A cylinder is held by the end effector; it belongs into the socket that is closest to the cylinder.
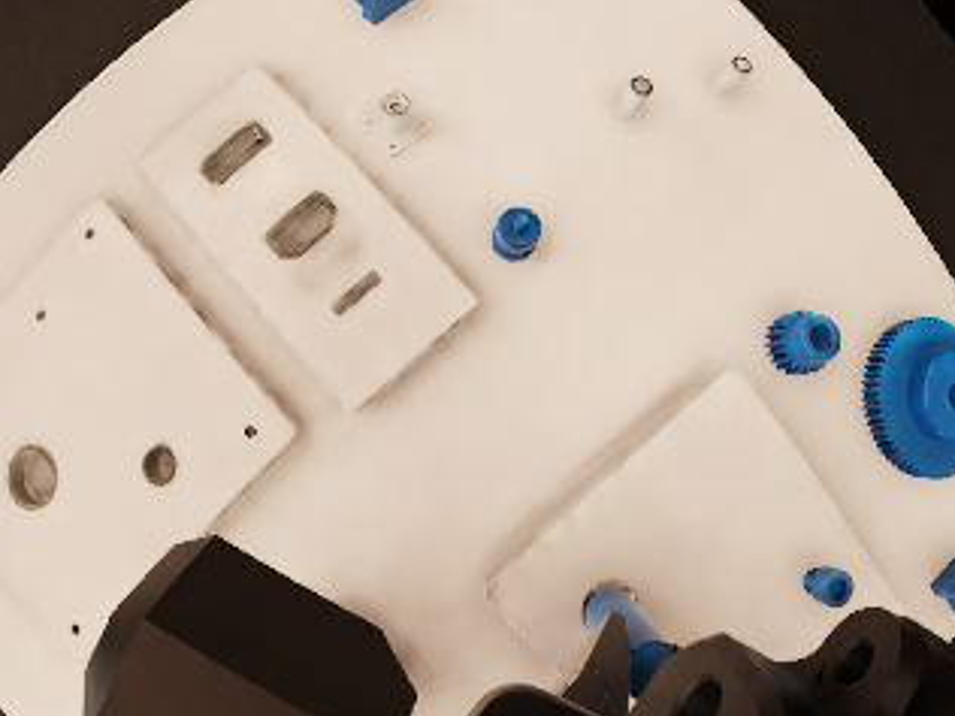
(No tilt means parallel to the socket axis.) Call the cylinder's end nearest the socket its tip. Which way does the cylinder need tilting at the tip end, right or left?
Left
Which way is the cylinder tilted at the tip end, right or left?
Right
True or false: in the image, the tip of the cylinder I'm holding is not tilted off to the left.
True
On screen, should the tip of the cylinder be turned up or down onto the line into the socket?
down
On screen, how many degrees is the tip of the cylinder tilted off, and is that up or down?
3°, up
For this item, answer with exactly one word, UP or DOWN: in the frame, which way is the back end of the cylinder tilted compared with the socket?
DOWN
